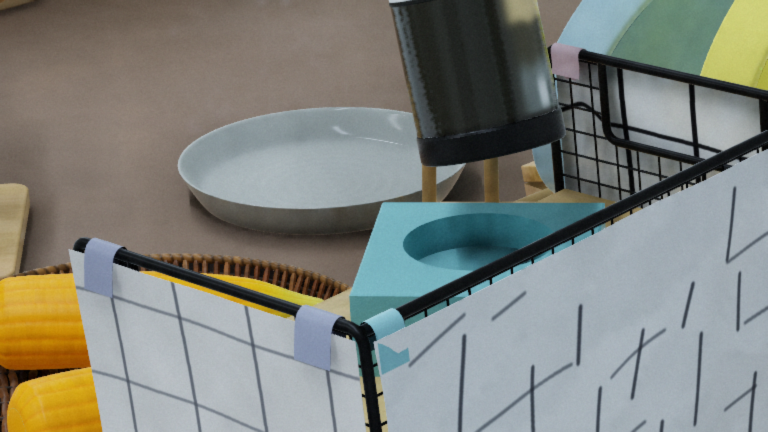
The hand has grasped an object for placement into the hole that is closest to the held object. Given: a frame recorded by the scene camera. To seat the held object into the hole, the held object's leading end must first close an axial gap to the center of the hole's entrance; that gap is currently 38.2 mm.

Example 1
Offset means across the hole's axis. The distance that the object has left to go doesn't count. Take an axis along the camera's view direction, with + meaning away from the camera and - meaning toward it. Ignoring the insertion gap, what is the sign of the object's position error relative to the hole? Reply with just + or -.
+
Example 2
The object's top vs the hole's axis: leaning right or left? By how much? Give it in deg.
Left, 10 deg
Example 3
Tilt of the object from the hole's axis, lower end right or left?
Right
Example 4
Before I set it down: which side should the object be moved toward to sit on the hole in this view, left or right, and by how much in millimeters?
Left, 7 millimeters
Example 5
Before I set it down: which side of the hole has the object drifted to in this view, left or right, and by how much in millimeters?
Right, 7 millimeters
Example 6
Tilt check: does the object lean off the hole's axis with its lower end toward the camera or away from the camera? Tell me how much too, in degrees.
Toward, 14 deg
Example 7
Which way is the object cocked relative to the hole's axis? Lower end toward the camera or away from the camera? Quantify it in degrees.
Toward, 14 deg
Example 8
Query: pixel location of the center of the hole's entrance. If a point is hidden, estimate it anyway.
(479, 241)
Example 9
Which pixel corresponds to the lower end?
(494, 150)
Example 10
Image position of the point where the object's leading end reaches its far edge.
(496, 142)
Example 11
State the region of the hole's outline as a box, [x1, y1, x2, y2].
[403, 213, 556, 270]
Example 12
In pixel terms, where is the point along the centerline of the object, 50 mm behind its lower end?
(469, 31)
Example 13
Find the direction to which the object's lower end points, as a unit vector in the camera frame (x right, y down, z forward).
[0.21, 0.97, 0.11]
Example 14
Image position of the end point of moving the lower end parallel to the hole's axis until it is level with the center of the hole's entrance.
(497, 236)
